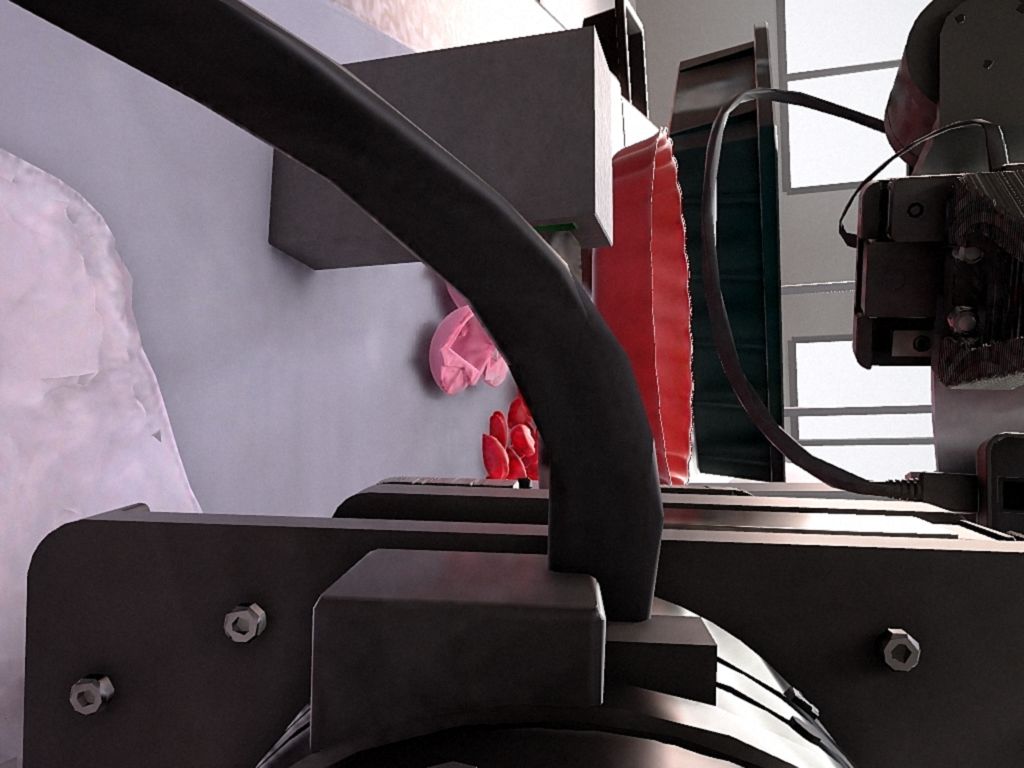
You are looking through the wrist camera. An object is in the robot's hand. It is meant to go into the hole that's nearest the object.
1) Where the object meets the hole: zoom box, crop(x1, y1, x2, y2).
crop(480, 160, 620, 300)
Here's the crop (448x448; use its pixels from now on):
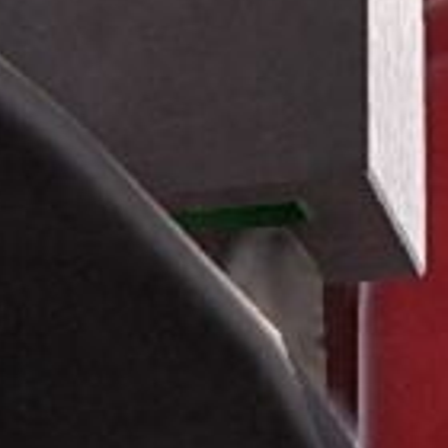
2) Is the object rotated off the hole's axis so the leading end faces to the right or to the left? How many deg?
0°
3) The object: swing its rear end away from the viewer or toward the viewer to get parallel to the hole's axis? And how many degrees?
Toward, 8°
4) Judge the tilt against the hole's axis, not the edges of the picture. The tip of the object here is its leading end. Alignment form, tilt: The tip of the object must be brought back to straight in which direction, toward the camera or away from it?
The tip must be brought back 8° away from the camera.
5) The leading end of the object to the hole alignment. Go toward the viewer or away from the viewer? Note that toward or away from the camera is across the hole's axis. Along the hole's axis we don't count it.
Toward
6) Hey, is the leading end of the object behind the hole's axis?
Yes
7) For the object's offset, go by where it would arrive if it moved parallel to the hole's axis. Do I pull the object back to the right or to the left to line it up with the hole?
left
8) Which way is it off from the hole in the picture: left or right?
Right
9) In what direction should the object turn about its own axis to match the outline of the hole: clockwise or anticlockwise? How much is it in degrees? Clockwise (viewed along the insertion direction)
Anticlockwise, 13°
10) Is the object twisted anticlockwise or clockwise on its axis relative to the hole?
Clockwise
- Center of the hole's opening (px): [223, 217]
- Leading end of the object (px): [256, 229]
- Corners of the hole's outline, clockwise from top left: [138, 215], [296, 201], [307, 219], [152, 232]
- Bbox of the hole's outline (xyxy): [138, 201, 307, 232]
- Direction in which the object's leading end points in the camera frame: [-0.01, -1.00, 0.02]
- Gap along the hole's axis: 0.3 mm
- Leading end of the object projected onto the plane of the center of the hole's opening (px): [256, 224]
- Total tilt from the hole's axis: 8°
